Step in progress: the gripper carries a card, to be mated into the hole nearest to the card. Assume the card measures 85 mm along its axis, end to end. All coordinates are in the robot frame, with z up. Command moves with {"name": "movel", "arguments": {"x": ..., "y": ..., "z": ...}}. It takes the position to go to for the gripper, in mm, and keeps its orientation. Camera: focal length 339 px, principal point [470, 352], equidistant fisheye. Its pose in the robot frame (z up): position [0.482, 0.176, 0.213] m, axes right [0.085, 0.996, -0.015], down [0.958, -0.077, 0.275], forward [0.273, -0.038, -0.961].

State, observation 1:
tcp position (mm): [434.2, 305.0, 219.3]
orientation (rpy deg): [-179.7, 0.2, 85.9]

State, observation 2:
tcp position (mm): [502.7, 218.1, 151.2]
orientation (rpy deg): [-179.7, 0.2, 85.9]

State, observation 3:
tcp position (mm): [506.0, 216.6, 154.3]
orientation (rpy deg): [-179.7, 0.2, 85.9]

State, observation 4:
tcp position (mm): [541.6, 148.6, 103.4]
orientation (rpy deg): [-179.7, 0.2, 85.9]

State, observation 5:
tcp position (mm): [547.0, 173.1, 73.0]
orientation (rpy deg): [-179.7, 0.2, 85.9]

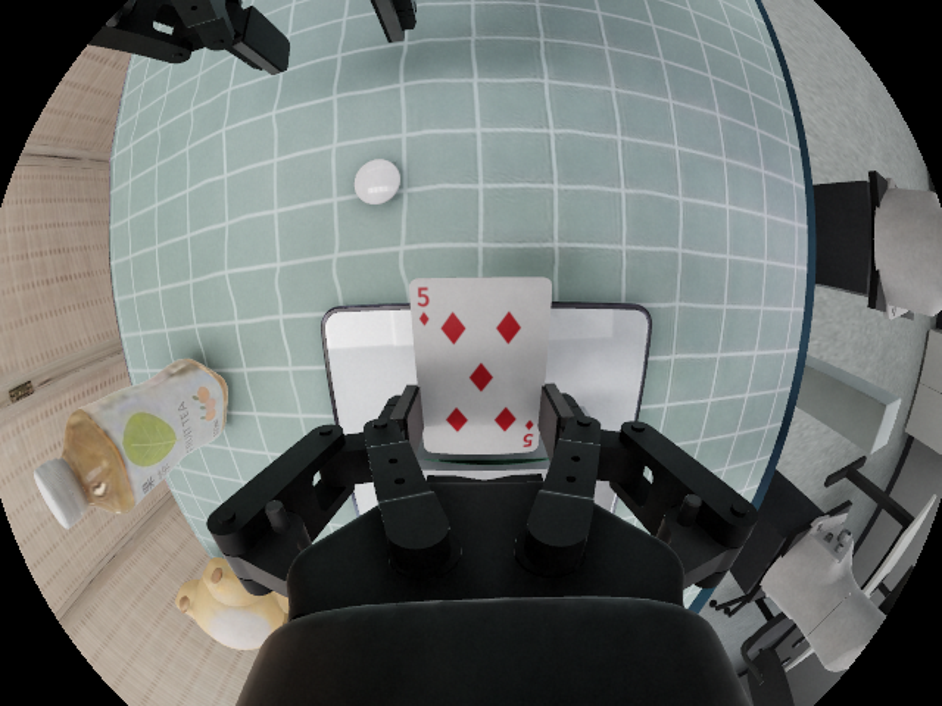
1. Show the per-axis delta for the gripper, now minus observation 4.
[5.4, 24.5, -30.4]

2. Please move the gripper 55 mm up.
{"name": "movel", "arguments": {"x": 547.0, "y": 173.1, "z": 128.0}}
